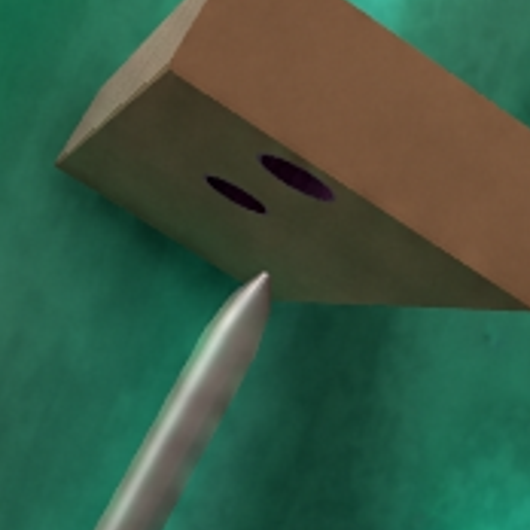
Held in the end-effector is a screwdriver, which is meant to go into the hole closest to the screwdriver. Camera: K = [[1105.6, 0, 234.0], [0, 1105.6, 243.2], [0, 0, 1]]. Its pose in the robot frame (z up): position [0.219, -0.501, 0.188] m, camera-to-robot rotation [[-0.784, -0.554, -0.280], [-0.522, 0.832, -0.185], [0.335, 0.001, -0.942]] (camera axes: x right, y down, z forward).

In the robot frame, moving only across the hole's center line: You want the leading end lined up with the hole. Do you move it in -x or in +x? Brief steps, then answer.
Move right ≈ -2.3 mm, along [-0.95, -0.04, 0.32]
Move away from the camera ≈ -0.5 mm, along [-0.32, -0.01, -0.95]
x: -2.3 × -0.95 + -0.5 × -0.32 = 2.3 mm
Final answer: +x
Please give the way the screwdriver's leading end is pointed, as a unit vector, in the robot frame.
[0.02, -1.00, -0.09]
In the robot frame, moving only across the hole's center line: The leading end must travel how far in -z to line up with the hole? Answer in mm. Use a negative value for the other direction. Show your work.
Move right ≈ -2.3 mm, along [-0.95, -0.04, 0.32]
Move away from the camera ≈ -0.5 mm, along [-0.32, -0.01, -0.95]
z: -2.3 × 0.32 + -0.5 × -0.95 = -0.3 mm
Final answer: 0.3
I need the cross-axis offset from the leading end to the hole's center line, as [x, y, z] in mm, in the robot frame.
[2.3, 0.1, -0.3]
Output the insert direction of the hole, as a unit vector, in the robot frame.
[0.04, -1.00, 0.00]
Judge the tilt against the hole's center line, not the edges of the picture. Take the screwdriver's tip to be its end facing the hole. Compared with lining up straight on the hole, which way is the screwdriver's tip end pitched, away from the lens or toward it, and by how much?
Away from the lens, 5°
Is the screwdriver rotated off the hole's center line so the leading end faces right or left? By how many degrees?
Left, 1 deg
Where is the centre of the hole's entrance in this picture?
x=296, y=177
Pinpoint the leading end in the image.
x=266, y=275
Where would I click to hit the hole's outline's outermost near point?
x=301, y=168
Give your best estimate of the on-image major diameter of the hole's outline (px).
83 px
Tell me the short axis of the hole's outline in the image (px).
21 px
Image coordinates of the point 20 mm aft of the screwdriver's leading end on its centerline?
x=172, y=447
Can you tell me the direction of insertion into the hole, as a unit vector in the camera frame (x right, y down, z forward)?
[0.49, -0.85, 0.17]
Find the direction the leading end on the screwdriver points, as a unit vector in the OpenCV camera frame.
[0.47, -0.84, 0.27]
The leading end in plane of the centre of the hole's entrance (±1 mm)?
No
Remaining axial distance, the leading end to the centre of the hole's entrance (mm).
10.4 mm
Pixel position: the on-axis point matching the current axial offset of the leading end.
x=247, y=263
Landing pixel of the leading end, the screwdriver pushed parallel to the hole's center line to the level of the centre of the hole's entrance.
x=314, y=189
